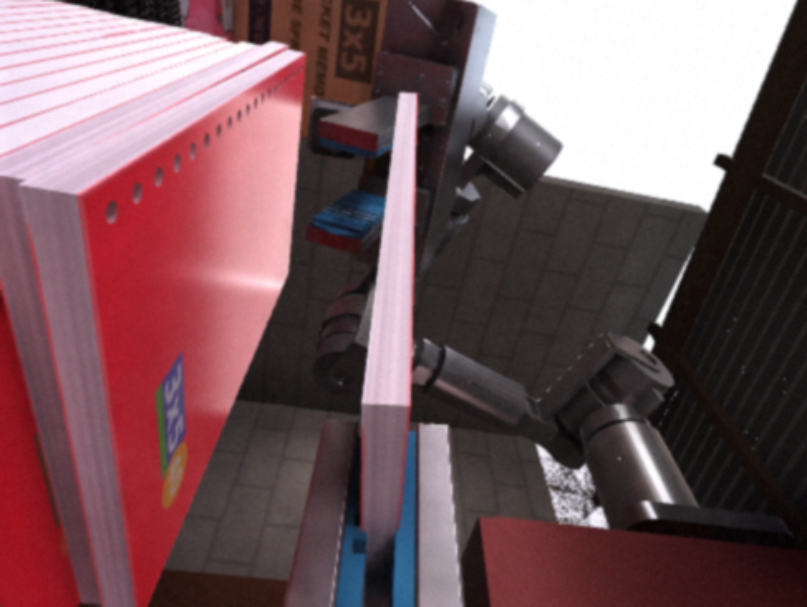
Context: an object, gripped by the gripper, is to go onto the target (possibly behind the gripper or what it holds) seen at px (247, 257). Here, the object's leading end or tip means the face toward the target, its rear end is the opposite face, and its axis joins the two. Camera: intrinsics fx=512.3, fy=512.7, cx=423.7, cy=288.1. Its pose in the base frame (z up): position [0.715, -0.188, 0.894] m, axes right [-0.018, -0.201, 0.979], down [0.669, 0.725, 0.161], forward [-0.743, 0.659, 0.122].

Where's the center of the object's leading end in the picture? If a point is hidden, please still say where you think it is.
(383, 317)
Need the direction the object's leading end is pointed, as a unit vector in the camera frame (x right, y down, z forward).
[-1.00, -0.06, -0.05]
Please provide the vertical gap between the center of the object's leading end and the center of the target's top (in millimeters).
35.6 mm
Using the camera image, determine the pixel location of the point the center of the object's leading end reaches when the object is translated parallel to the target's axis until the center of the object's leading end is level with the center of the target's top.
(245, 296)
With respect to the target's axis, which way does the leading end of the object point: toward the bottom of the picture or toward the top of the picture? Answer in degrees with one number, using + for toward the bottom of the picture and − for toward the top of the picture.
+6
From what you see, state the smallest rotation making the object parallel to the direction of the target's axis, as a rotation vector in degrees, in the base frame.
[-7, 1, 0]
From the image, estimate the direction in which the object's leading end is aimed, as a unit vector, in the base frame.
[0.01, 0.12, -0.99]
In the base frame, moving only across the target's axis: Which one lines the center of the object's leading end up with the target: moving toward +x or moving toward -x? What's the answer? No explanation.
-x
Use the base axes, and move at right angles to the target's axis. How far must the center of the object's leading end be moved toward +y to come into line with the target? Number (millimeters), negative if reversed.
-10.6
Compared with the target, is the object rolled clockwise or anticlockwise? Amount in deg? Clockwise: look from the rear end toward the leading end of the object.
Anticlockwise, 6°
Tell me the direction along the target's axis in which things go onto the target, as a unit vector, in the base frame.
[0.00, 0.00, -1.00]
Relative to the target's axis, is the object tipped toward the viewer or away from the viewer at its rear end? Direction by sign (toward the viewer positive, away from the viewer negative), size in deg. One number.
+4
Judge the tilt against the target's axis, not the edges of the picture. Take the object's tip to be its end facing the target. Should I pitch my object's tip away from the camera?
No.
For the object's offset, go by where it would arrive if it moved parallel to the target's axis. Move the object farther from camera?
No
